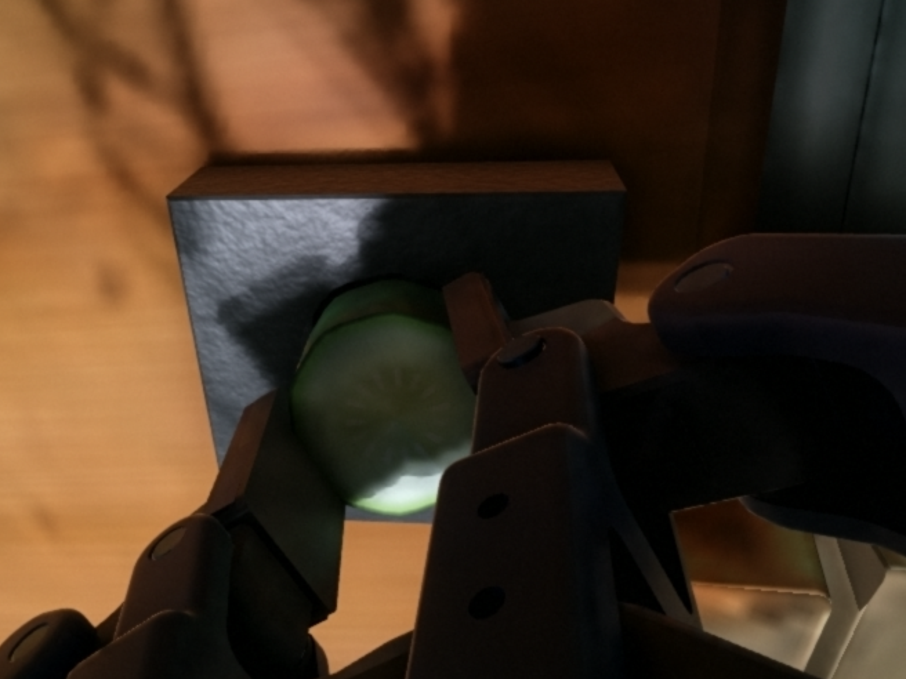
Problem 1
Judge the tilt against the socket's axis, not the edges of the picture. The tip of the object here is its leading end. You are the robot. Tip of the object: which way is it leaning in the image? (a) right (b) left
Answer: b
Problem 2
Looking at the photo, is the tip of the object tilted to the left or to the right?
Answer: To the left.
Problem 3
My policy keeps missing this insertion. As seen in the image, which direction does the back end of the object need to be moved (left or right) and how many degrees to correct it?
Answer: Left, 3.2 degrees
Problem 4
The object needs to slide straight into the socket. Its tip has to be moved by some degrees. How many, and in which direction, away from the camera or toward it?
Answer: 10.1 degrees, toward the camera.
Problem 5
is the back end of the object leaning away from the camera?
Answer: no
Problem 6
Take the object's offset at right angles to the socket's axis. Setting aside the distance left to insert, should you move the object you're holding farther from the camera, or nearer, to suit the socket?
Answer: Farther
